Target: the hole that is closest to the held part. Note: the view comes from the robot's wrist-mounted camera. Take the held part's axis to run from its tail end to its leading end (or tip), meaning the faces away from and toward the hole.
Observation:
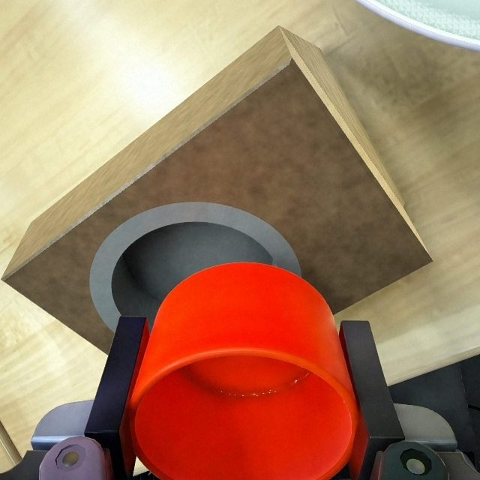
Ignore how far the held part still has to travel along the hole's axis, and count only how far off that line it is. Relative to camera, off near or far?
Near
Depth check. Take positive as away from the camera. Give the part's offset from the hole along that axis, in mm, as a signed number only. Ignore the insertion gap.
-3
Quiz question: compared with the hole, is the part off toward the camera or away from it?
Toward it
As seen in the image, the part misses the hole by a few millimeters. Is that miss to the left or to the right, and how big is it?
To the right, 14 mm
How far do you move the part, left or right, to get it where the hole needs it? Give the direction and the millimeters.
14 mm left
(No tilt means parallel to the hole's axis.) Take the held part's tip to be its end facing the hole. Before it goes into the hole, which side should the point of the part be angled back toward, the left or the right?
It should be angled back toward the left.
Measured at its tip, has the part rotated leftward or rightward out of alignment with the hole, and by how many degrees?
Rightward, 3°
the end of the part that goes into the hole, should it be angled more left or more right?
left
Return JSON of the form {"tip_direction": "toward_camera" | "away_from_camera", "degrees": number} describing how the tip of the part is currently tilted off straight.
{"tip_direction": "away_from_camera", "degrees": 4}
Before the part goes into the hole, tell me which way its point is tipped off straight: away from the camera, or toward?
Away
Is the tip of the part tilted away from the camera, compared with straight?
Yes
